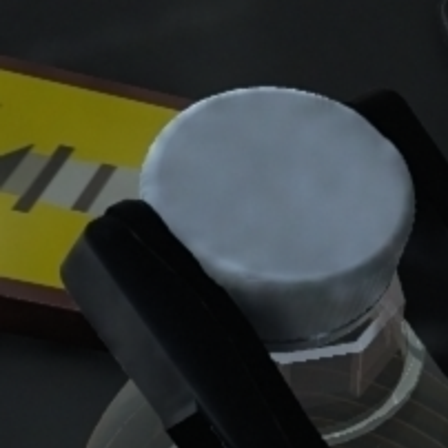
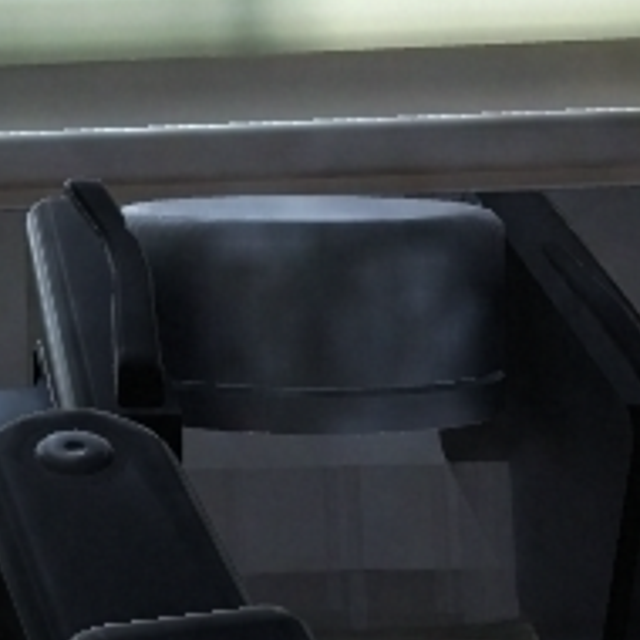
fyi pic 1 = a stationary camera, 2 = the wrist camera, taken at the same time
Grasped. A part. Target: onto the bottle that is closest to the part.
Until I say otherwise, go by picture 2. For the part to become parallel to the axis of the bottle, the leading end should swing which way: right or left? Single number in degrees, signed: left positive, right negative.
-2.4

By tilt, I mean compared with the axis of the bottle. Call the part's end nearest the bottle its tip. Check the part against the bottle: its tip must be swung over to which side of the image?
Right

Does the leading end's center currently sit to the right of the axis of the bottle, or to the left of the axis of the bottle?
Left

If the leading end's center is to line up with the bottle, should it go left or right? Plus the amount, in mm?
Right, 2.4 mm

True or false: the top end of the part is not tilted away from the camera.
True

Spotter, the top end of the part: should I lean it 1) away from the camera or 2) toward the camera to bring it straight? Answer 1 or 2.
1

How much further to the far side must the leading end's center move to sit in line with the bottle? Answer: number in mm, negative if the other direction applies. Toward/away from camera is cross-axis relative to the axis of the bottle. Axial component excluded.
-4.1

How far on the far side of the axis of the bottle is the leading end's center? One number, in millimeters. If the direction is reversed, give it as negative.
4.1
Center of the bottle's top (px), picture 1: (308, 285)
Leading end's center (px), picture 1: (272, 247)
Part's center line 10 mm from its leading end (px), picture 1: (283, 201)
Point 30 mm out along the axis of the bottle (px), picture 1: (312, 106)
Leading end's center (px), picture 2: (302, 403)
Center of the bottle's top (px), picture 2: (340, 465)
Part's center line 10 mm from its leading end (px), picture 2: (302, 264)
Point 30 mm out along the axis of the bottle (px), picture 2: (321, 42)
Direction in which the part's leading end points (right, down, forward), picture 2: [0.01, 1.00, 0.03]
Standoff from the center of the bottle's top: 4.5 mm
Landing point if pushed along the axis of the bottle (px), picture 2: (305, 466)
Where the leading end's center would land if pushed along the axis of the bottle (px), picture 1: (273, 270)
